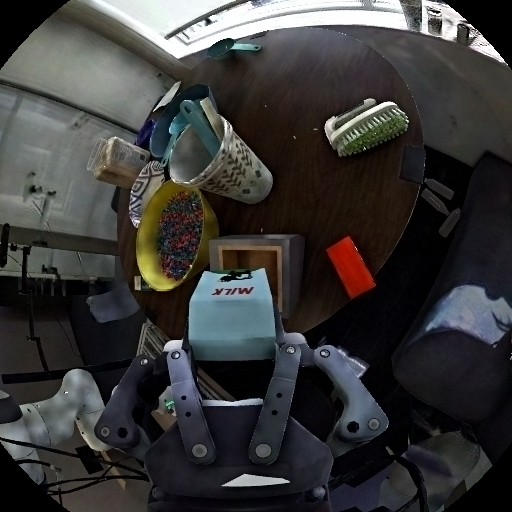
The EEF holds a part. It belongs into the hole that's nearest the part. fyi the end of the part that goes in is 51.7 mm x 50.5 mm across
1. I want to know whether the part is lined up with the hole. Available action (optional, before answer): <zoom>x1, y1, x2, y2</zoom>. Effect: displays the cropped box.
<zoom>120, 230, 320, 430</zoom>
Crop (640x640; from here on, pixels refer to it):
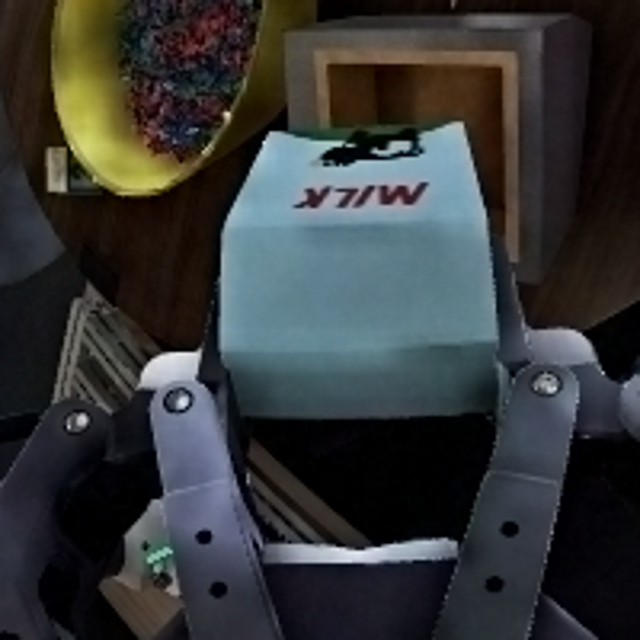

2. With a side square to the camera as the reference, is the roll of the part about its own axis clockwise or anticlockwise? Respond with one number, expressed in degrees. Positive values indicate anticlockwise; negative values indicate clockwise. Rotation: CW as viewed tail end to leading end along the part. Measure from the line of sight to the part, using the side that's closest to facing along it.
7

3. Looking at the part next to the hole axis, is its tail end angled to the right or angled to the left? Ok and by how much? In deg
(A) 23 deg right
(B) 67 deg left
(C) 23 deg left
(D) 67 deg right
A

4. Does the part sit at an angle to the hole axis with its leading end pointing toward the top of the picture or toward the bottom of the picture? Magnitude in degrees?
Up, 7 deg

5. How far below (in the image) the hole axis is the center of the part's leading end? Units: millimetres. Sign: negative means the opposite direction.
8.5

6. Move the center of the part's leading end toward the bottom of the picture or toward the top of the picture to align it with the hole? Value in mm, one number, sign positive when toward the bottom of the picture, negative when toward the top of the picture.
-8.5
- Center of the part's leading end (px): [372, 212]
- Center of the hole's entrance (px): [414, 155]
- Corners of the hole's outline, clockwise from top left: [326, 62], [503, 65], [505, 249], [337, 230]
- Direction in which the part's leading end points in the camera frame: [-0.05, -0.28, 0.96]
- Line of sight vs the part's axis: 27 deg
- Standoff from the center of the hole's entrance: 29.8 mm
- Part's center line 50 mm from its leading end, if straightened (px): [273, 286]
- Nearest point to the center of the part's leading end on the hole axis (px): [373, 183]
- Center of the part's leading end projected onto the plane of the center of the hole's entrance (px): [413, 181]
